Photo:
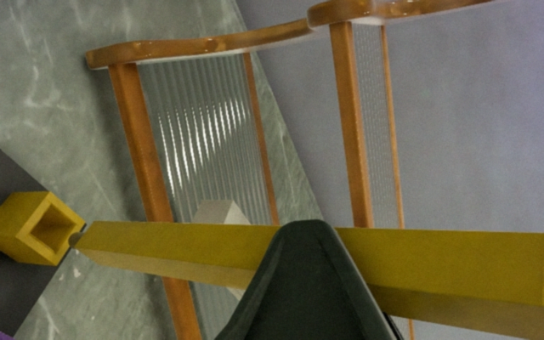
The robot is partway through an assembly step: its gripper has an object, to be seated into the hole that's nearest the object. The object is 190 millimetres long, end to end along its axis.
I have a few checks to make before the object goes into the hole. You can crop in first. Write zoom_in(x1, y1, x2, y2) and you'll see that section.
zoom_in(0, 160, 160, 320)
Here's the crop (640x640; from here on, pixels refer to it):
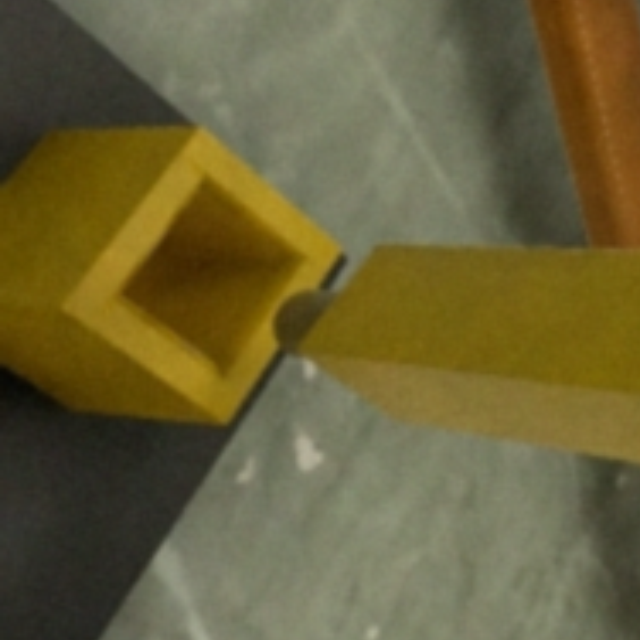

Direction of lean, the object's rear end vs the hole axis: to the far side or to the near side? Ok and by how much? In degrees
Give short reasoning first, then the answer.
Leading end at (297, 322)
50 mm back along its center line: (521, 345)
If it were straight, that would be at (620, 339)
The difference has a component of 86.3 px to the near side
At about 7.14 px/mm, that's 86.3 / 7.14 = 12.1 mm
Its rear end leans asin(12.1 / 50) = 14° that way, so its leading end points to the far side
Final answer: Near side, 14°

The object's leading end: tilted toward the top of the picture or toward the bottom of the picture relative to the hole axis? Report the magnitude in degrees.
Up, 1°

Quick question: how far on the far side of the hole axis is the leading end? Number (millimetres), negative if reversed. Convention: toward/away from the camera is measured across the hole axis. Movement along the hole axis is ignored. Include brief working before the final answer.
Leading end at (297, 322), hole at (214, 276)
Gap along the axis ≈ 11.9 mm
Pushed straight in, it lands at (230, 319)
Its miss has a component of 22.1 px to the far side
Scale that way ≈ 7.56 px/mm
Offset = 22.1 / 7.56 = 2.9 mm
Final answer: 2.9
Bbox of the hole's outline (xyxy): [117, 177, 301, 373]
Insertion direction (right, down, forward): [-0.90, 0.04, 0.44]
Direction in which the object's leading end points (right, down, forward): [-0.76, 0.07, 0.65]
